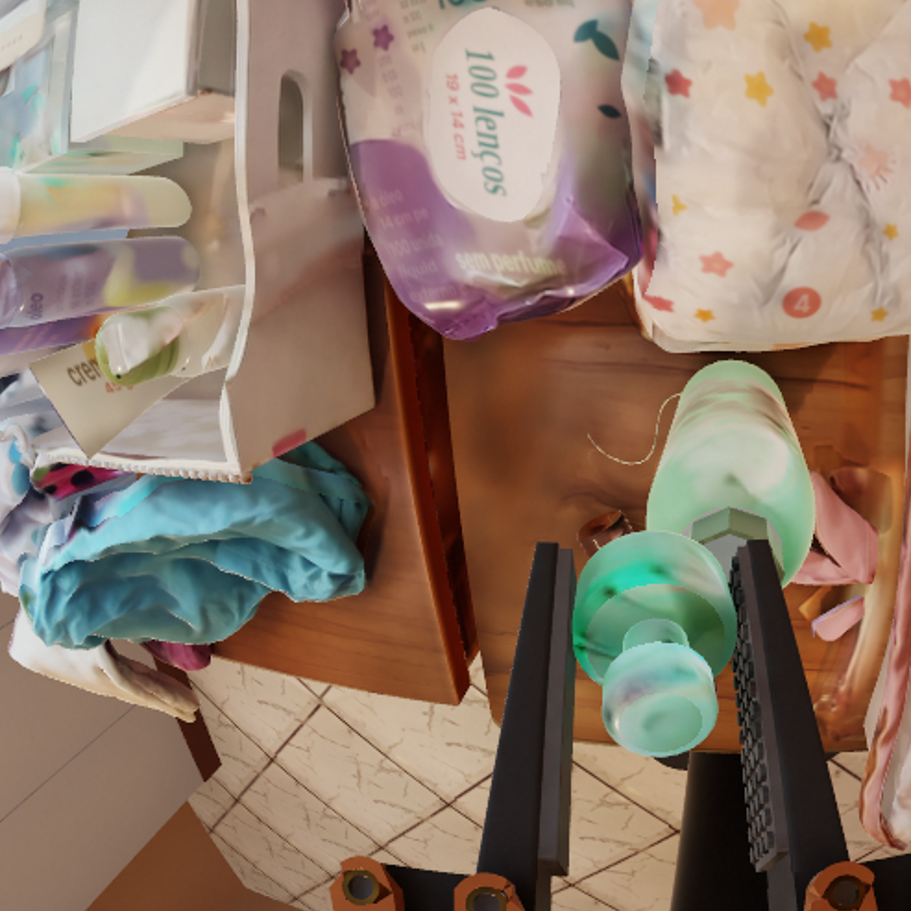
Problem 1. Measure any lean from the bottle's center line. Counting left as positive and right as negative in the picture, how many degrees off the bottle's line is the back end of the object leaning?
-9°

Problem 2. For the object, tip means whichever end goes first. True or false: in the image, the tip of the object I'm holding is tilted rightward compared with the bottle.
False

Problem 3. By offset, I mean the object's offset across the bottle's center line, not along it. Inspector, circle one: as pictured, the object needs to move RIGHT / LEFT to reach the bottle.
Right

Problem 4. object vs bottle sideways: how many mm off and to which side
18 mm, left

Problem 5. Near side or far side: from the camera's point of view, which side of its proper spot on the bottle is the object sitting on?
Near side

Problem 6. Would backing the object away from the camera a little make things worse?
No
